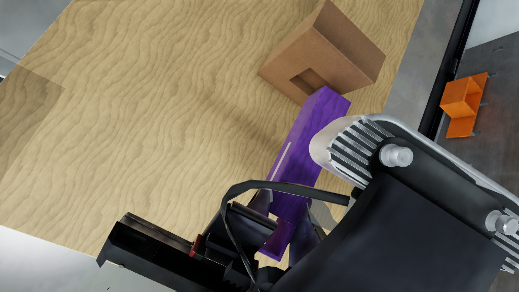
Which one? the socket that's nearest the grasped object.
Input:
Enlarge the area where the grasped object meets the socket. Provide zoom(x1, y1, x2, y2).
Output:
zoom(230, 20, 450, 240)
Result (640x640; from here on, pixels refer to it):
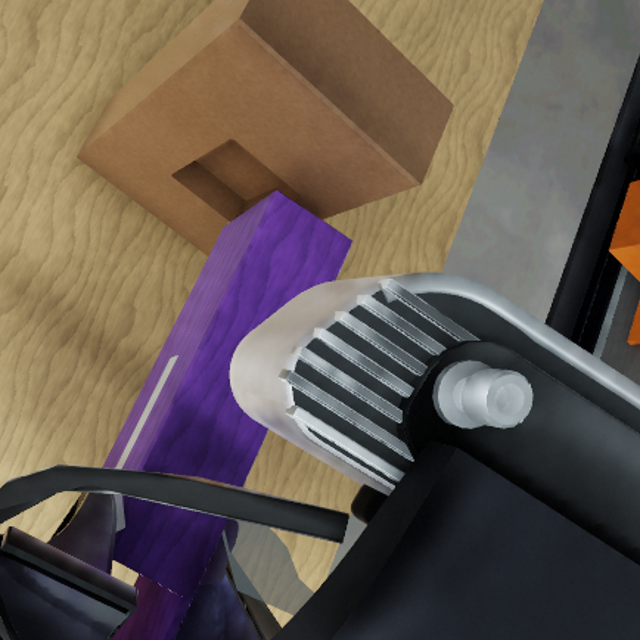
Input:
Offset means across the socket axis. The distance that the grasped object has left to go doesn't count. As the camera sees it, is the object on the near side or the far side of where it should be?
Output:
the near side
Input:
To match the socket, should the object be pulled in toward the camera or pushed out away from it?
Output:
Pushed out
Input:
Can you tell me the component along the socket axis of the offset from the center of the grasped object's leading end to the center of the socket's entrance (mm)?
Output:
11.6
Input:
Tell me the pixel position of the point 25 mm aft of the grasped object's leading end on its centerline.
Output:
(252, 300)
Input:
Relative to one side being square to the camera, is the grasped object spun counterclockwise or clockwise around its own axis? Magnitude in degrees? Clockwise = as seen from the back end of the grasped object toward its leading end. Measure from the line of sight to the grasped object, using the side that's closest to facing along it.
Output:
20.0 deg clockwise
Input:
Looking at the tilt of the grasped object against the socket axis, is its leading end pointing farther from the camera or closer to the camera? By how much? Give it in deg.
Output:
0.8 deg closer
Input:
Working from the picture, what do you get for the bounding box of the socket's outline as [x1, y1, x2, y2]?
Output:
[170, 138, 302, 225]
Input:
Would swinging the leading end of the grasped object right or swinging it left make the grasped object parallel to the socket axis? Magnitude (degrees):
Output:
0.5 deg left
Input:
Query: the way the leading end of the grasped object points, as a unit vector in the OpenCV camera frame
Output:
[0.46, -0.86, 0.24]
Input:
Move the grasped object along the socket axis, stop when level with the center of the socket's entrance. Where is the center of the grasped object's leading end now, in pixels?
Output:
(299, 202)
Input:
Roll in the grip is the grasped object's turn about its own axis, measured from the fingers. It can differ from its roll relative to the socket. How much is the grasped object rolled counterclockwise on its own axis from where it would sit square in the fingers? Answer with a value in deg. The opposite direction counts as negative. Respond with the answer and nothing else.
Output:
0.0
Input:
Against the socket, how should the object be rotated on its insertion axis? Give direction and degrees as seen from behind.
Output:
Clockwise 9.2°
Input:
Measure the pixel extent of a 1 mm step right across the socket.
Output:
3.1
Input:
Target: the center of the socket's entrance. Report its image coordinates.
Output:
(233, 185)
